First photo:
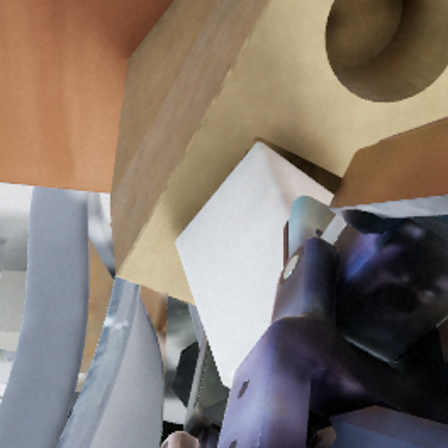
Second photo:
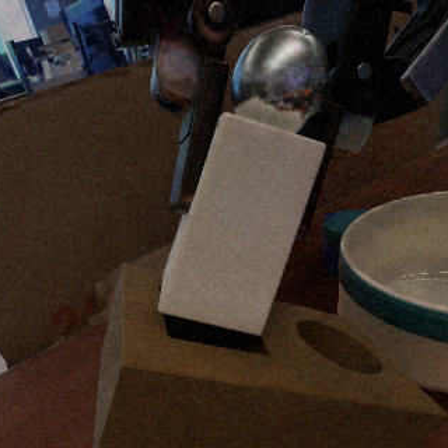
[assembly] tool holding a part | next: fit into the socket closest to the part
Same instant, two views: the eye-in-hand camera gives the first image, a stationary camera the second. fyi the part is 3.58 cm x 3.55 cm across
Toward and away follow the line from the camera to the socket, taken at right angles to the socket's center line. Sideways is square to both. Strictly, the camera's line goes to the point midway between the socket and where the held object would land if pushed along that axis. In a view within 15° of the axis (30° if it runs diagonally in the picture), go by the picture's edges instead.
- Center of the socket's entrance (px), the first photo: (279, 221)
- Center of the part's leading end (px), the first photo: (266, 226)
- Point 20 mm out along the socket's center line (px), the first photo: (300, 257)
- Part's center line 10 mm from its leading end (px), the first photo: (273, 244)
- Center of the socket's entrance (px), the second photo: (210, 317)
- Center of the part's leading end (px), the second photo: (207, 303)
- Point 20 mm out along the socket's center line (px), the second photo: (231, 268)
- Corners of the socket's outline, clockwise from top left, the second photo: (157, 284), (241, 303), (272, 356), (167, 337)
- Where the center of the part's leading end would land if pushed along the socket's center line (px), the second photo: (204, 311)
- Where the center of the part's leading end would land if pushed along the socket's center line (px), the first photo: (263, 220)

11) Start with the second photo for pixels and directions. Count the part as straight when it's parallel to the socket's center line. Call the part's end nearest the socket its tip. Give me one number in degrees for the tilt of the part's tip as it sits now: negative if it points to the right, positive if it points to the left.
-3.4°

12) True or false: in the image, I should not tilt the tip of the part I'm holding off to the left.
False

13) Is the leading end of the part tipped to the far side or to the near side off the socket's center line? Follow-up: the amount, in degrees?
0.8° to the near side

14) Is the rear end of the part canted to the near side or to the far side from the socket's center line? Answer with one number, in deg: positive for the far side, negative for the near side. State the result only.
0.8

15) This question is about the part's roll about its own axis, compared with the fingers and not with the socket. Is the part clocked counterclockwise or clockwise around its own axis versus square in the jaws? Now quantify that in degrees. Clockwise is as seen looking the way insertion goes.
7.8° clockwise

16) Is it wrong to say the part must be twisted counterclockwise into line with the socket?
No

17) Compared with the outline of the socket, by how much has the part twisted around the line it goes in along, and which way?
Clockwise, 9.2°.

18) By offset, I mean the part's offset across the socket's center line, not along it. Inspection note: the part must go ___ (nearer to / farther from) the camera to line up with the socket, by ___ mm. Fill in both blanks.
Nearer to, 3.3 mm

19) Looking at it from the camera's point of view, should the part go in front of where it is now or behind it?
front
